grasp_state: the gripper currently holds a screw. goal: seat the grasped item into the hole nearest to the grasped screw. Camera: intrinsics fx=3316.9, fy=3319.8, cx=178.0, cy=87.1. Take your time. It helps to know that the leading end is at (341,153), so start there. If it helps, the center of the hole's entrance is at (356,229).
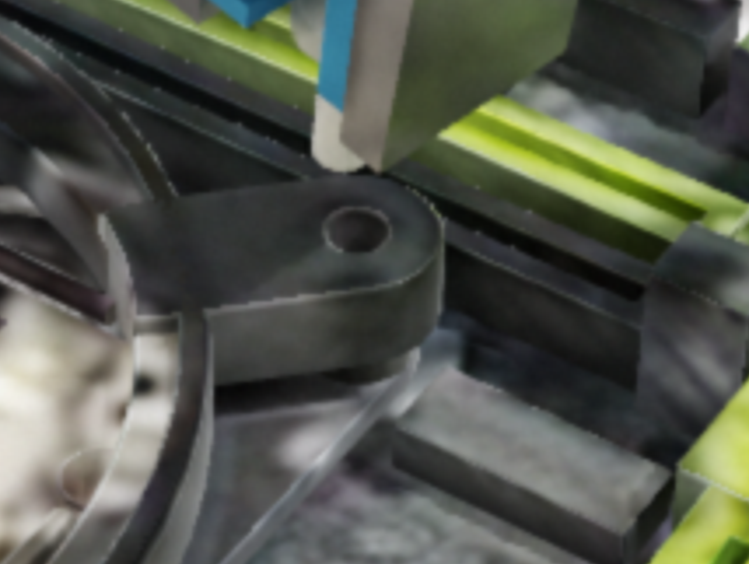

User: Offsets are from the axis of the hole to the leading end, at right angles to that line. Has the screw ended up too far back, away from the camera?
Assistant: Yes
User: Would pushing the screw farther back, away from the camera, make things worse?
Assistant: Yes
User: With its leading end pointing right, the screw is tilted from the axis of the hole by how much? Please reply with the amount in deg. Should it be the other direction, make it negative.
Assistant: -3.3
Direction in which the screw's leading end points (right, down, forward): [-0.04, 0.69, 0.73]
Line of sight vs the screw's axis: 42.6 degrees
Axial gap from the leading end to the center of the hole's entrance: 5.8 mm
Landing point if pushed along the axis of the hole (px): (339,217)
